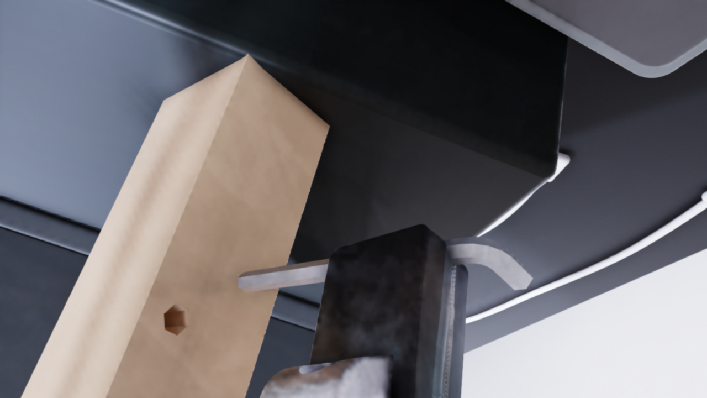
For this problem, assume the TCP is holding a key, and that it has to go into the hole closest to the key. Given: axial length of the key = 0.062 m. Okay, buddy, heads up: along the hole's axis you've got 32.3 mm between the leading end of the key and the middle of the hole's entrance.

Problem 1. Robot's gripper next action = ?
Swing the key's tail end 3° towards the camera, pivoting on its leading end. Move the key 6.7 mm down in the image and 2.2 mm away from the camera. Then slide it straight in.
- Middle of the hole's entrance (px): (176, 319)
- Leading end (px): (244, 282)
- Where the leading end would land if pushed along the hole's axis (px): (166, 294)
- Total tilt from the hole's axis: 3°
